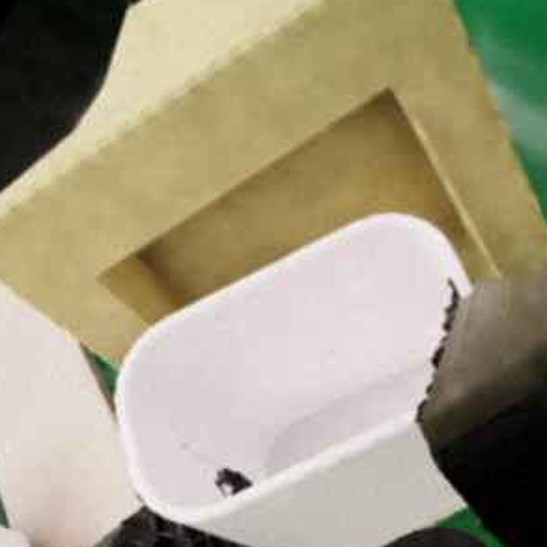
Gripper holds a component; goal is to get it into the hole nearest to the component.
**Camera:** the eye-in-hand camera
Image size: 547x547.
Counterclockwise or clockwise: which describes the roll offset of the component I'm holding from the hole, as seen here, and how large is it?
Clockwise, 3°.
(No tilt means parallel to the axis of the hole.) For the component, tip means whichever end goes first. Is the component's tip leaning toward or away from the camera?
It's leaning toward the camera.
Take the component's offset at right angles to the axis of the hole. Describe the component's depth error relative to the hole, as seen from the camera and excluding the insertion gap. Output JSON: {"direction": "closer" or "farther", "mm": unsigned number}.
{"direction": "farther", "mm": 3.1}
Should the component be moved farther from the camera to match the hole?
No
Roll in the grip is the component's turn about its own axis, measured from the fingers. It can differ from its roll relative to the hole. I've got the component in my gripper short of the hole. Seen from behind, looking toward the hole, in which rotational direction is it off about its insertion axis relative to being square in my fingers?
Clockwise
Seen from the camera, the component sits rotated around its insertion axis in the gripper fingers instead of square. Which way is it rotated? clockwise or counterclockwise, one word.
clockwise
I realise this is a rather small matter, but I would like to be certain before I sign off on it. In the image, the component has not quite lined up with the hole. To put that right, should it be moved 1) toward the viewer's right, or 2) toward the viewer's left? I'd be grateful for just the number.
1
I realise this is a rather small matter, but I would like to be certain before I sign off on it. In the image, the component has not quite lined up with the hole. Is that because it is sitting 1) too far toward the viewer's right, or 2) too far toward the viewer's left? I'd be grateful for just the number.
2
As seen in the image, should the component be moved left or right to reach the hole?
Right
